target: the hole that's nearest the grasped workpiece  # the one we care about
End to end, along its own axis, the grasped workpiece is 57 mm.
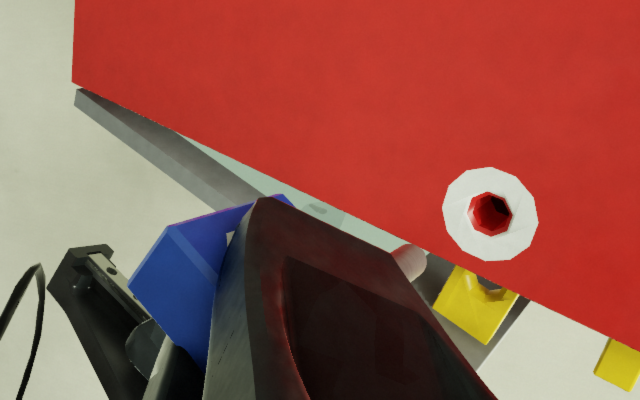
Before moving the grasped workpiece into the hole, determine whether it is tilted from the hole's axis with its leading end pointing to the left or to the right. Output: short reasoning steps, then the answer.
Leading end at (419, 253)
10 mm back along its center line: (400, 267)
If it were straight, that would be at (394, 272)
The difference has a component of 5.4 px to the right
At about 5.45 px/mm, that's 5.4 / 5.45 = 1.0 mm
Its rear end leans asin(1.0 / 10) = 6° that way, so its leading end points to the left
Answer: left

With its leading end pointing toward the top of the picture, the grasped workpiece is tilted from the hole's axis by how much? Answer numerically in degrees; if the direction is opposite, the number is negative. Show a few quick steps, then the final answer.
Leading end at (419, 253)
10 mm back along its center line: (400, 267)
If it were straight, that would be at (394, 272)
The difference has a component of 6.0 px toward the top of the picture
At about 5.43 px/mm, that's 6.0 / 5.43 = 1.1 mm
Its rear end leans asin(1.1 / 10) = 6° that way, so its leading end points toward the bottom of the picture
Answer: -6

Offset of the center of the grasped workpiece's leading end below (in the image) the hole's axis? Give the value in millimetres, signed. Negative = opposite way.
+1.3

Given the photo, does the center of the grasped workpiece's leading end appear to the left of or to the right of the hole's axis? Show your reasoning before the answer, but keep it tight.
Leading end at (419, 253), hole at (488, 215)
Gap along the axis ≈ 24.5 mm
Pushed straight in, it lands at (468, 217)
Its miss has a component of 19.6 px to the left
Scale that way ≈ 4.65 px/mm
Offset = 19.6 / 4.65 = 4.2 mm
Answer: left
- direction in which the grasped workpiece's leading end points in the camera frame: [0.46, -0.16, 0.87]
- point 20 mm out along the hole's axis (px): (451, 244)
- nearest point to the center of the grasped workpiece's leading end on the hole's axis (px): (441, 251)
